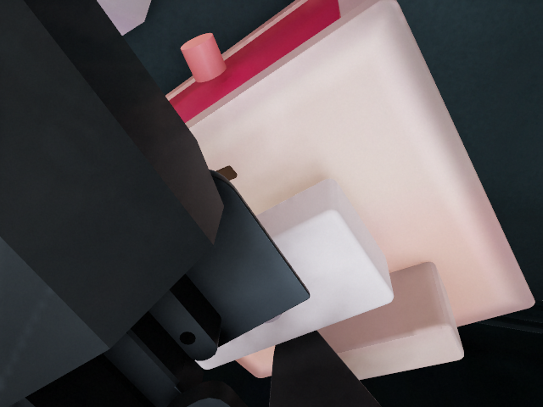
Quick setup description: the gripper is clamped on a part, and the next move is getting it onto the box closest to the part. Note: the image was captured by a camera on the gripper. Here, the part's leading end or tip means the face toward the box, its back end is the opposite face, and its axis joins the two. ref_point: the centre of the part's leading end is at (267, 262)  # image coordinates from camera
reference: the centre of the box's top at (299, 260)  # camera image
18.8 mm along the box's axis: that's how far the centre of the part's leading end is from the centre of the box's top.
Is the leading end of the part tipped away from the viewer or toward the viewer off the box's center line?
Away
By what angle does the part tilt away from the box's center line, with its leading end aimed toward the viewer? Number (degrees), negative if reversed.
-8
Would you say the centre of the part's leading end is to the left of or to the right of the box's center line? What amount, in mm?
Left, 13 mm
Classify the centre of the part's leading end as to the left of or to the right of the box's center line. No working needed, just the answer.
Left
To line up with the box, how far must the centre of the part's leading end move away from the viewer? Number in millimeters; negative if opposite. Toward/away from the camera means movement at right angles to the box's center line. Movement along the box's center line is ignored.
17
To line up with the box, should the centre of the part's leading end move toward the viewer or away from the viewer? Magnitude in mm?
Away, 17 mm
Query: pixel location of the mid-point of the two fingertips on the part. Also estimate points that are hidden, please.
(265, 282)
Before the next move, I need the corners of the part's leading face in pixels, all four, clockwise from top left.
(156, 265), (332, 173), (387, 258), (217, 329)
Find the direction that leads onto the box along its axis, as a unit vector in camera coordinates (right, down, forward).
[0.10, -0.63, 0.77]
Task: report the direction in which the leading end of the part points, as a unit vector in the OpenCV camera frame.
[0.10, -0.51, 0.85]
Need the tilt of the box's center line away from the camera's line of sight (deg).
47°
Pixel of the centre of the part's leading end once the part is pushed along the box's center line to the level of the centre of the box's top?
(272, 228)
